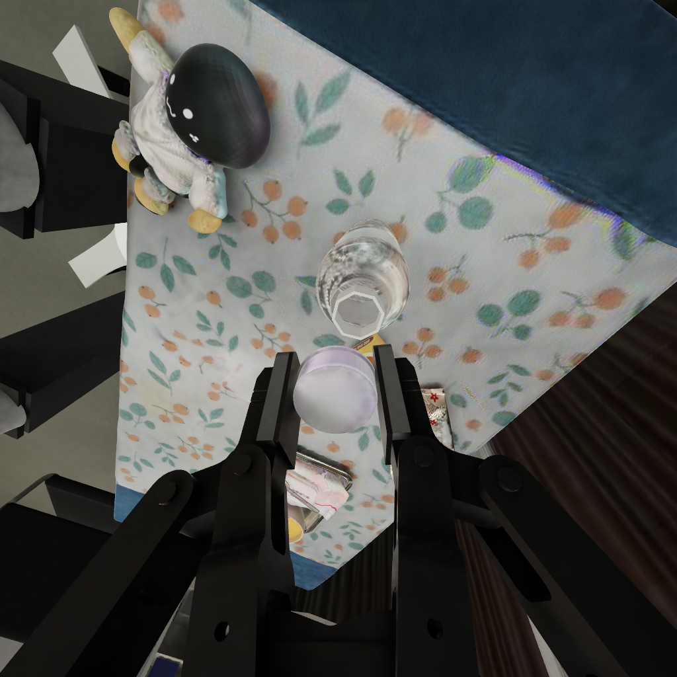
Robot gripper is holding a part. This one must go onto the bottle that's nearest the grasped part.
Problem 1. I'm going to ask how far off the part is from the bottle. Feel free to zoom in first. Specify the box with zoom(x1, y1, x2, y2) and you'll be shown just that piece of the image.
zoom(270, 260, 490, 480)
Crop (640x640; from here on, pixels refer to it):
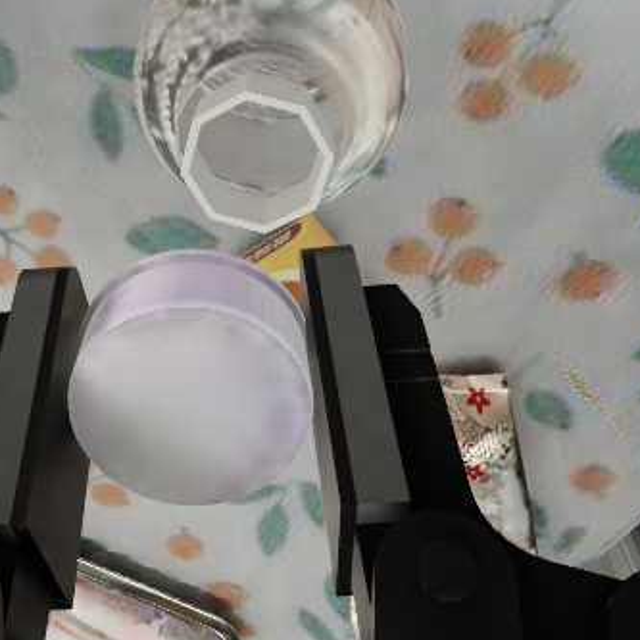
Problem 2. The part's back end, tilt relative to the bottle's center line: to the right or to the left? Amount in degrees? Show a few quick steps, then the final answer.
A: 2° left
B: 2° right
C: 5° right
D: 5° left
Leading end at (194, 352)
10 mm back along its center line: (191, 395)
If it were straight, that would be at (184, 401)
The difference has a component of 6.5 px to the right
At about 8.01 px/mm, that's 6.5 / 8.01 = 0.8 mm
Its back end leans asin(0.8 / 10) = 5° that way, so its leading end points to the left
Final answer: C
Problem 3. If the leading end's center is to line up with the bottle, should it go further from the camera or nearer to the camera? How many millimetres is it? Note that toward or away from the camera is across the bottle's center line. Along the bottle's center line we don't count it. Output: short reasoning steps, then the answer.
Leading end at (194, 352), bottle at (255, 165)
Gap along the axis ≈ 35.2 mm
Pushed straight on, it lands at (221, 230)
Its miss has a component of 70.3 px further from the camera
Scale that way ≈ 5.24 px/mm
Offset = 70.3 / 5.24 = 13.4 mm
Final answer: 13.4 mm nearer
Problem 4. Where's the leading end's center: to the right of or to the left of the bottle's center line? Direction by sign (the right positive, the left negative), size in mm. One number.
-3.7
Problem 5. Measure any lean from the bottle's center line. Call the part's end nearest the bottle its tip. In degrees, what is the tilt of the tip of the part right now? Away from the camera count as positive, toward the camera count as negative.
+6°
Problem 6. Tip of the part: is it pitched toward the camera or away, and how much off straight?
Away, 6°
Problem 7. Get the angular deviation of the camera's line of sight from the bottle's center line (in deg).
24
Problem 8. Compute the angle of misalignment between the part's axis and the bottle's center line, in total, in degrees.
7
